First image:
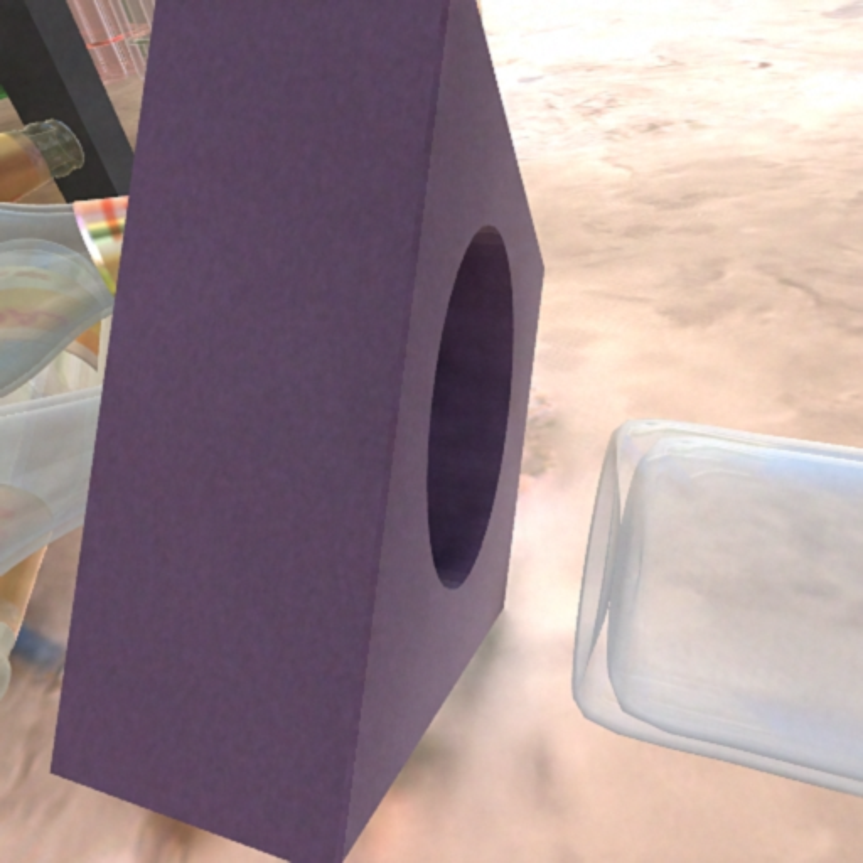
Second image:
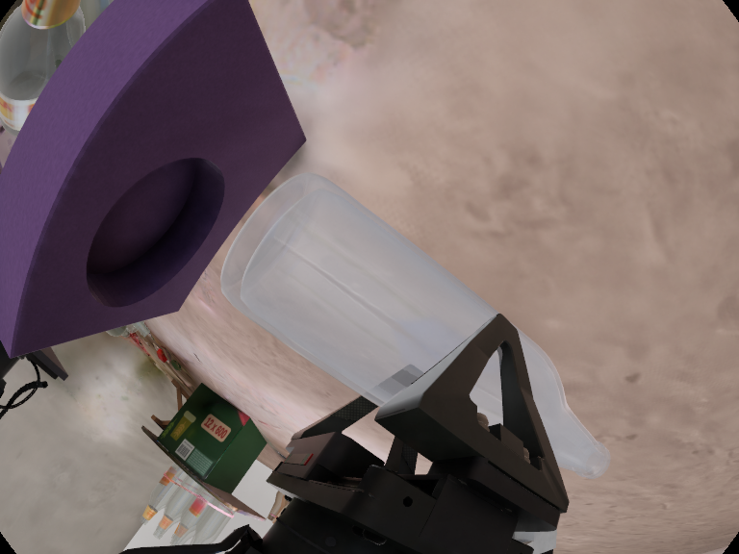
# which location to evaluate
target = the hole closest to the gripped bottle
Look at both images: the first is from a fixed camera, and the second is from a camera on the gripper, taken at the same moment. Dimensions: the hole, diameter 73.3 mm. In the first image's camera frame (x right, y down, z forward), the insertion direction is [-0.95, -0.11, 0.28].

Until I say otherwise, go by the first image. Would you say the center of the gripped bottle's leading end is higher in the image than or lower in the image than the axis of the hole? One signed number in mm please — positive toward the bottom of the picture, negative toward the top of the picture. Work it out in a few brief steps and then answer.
Leading end at (592, 558), hole at (481, 411)
Gap along the axis ≈ 25.8 mm
Pushed straight in, it lands at (487, 541)
Its miss has a component of 126.6 px toward the bottom of the picture
Scale that way ≈ 4.34 px/mm
Offset = 126.6 / 4.34 = 29.2 mm
=> 29.2
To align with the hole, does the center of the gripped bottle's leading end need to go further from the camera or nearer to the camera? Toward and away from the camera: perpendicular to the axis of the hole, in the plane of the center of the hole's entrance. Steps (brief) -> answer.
The first image: leading end at (592, 558), hole at (481, 411)
The second image: leading end at (266, 231), hole at (161, 238)
Let g be the gap along the axis, d the offset away from the first image's camera, and s the offset downward in the first image
s ≈ 29.2 mm
In the first image it looks 30.2 mm out along the axis: 0.98 g + 0.2 d - 0.03 s = 30.2
In the second image it looks -36.0 mm across the axis (down is positive): -0.95 d - 0.31 s = -36.0
Solving: g = 25.9 mm, d = 28.4 mm
=> nearer
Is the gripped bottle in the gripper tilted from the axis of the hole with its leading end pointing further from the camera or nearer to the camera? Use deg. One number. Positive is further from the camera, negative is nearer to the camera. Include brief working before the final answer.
Leading end at (592, 558)
30 mm back along its center line: (727, 586)
If it were straight, that would be at (729, 582)
The difference has a component of 1.8 px further from the camera
At about 1.22 px/mm, that's 1.8 / 1.22 = 1.5 mm
Its tail end leans asin(1.5 / 30) = 3° that way, so its leading end points nearer to the camera
=> -3
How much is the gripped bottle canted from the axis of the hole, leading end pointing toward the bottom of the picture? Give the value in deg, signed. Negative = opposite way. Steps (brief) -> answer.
Leading end at (592, 558)
30 mm back along its center line: (727, 586)
If it were straight, that would be at (729, 582)
The difference has a component of 5.5 px toward the bottom of the picture
At about 4.47 px/mm, that's 5.5 / 4.47 = 1.2 mm
Its tail end leans asin(1.2 / 30) = 2° that way, so its leading end points toward the top of the picture
=> -2
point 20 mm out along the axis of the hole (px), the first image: (579, 421)
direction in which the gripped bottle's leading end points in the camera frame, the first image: [-0.96, -0.16, 0.24]
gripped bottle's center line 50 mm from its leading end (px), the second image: (353, 296)
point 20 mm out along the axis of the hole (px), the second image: (191, 269)
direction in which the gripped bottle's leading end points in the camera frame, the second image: [-0.80, -0.59, -0.09]
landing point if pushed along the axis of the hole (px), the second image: (228, 198)
